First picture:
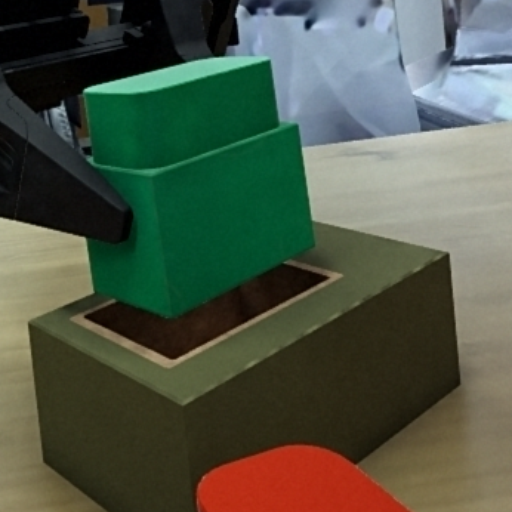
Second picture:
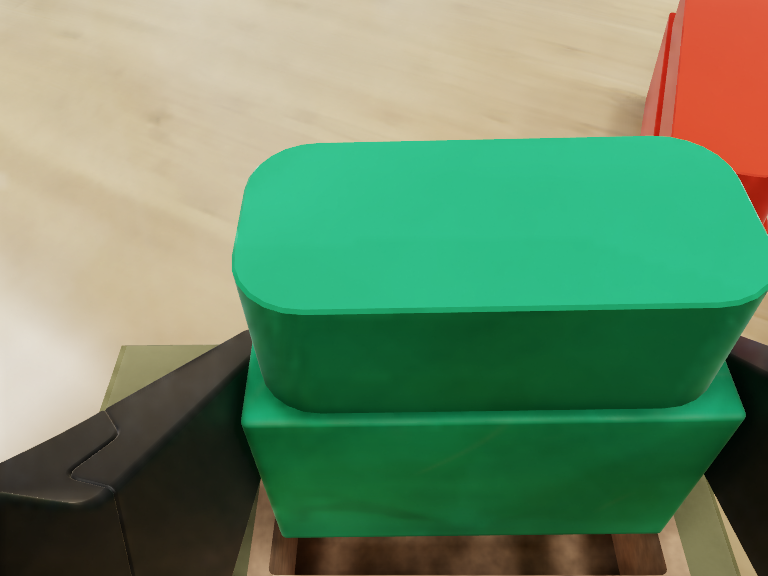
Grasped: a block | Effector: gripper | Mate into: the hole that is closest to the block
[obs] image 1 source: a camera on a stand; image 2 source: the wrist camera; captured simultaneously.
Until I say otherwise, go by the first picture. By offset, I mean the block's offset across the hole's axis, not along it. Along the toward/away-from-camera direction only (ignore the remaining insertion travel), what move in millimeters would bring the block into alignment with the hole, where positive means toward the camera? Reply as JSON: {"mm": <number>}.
{"mm": -0.8}
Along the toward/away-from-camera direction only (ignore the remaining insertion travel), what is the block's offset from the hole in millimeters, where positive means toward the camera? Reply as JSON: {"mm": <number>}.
{"mm": 0.8}
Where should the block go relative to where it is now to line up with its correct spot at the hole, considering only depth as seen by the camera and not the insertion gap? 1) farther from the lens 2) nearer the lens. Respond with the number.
1
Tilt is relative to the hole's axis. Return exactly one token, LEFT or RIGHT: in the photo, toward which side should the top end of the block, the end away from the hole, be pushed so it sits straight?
RIGHT
